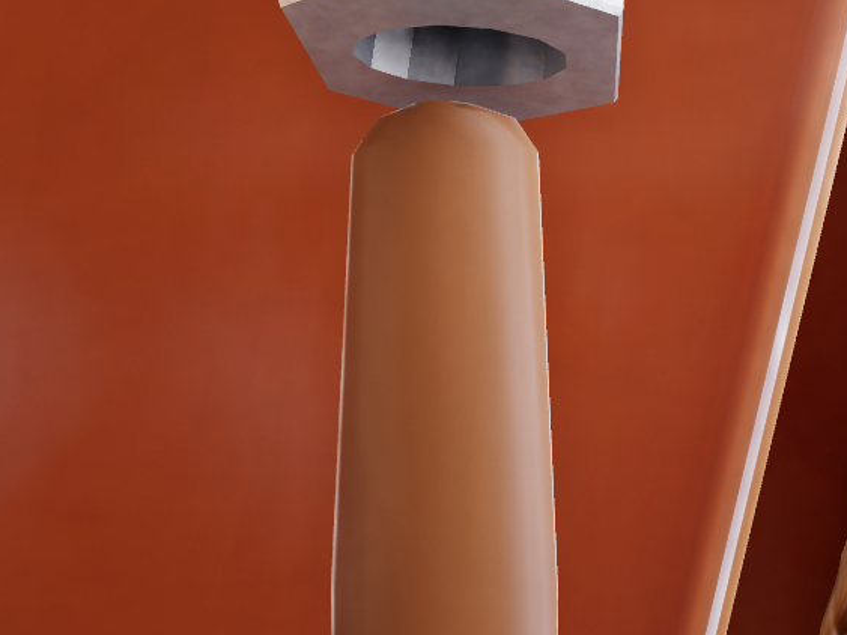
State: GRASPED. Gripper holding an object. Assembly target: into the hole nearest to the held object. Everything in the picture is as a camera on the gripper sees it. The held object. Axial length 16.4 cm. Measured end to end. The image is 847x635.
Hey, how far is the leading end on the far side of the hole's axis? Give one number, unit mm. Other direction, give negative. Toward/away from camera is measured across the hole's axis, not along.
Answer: 3

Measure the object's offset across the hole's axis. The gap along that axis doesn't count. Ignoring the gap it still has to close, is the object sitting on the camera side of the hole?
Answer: No

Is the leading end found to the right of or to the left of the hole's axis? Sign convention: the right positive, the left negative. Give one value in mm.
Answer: -1

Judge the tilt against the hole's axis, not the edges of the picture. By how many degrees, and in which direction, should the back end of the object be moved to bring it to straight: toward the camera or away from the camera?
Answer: 12.0°, toward the camera

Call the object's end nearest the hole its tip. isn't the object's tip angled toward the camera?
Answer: yes

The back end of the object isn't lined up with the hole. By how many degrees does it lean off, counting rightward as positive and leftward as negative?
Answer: +6.7°

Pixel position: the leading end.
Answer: (443, 112)

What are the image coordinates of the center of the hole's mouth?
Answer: (456, 57)

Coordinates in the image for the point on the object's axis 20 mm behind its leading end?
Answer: (442, 343)

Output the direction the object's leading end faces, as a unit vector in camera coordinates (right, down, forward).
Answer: [0.01, -0.98, 0.20]

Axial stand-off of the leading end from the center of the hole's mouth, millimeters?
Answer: 4 mm

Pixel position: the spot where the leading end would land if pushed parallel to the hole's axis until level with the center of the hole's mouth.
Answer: (448, 74)
